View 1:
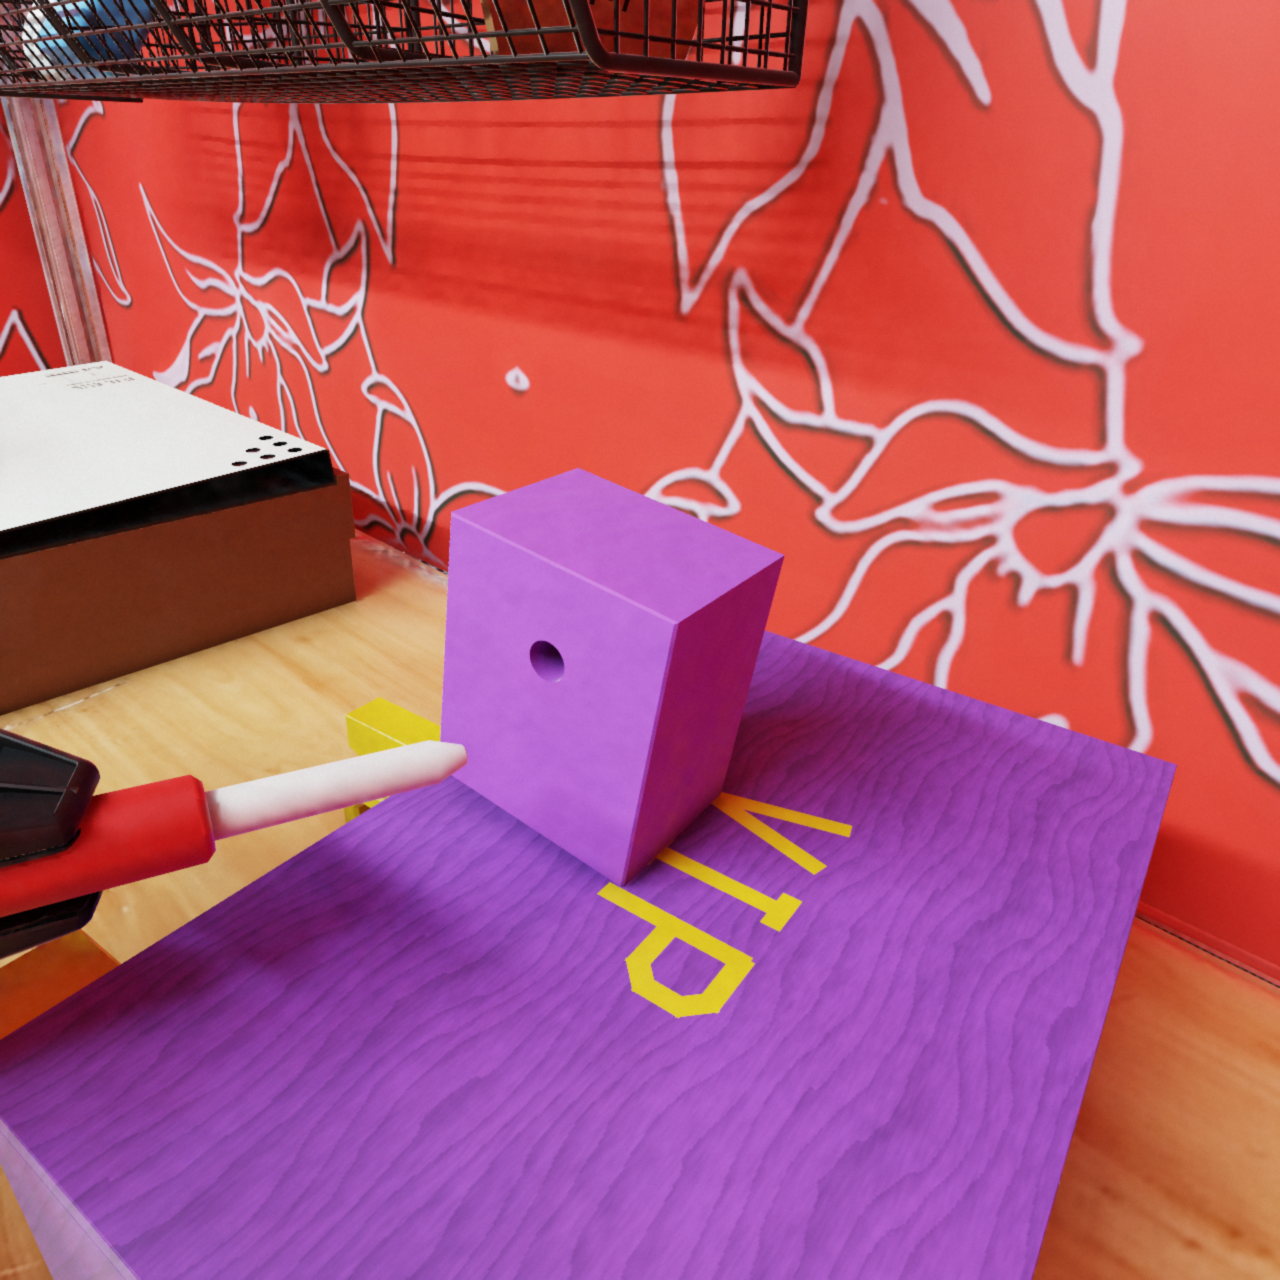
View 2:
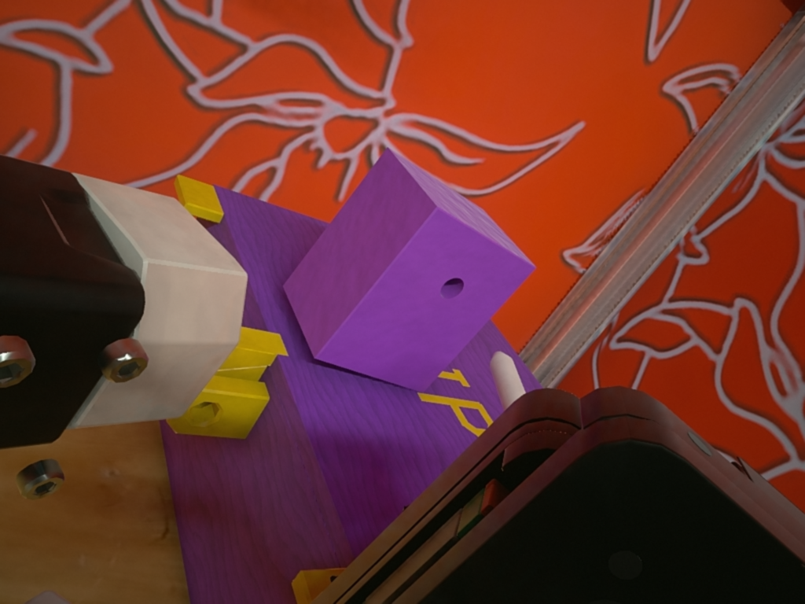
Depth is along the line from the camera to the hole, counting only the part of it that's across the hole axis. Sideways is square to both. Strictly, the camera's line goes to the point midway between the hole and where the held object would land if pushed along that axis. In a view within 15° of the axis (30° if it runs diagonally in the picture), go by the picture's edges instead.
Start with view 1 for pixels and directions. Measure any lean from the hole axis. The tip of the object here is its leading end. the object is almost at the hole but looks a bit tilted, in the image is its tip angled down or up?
its tip is angled down.
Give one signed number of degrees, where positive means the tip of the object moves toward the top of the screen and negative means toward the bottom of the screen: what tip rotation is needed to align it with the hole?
18
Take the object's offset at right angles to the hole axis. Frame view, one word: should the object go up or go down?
up
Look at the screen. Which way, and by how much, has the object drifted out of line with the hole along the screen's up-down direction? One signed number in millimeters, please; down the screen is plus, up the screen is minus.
+7.2 mm
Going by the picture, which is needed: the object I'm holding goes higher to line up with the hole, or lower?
higher
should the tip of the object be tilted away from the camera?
yes
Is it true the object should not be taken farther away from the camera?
No
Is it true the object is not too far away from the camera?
Yes
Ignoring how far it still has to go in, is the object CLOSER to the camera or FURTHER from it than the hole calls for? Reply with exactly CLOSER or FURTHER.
CLOSER
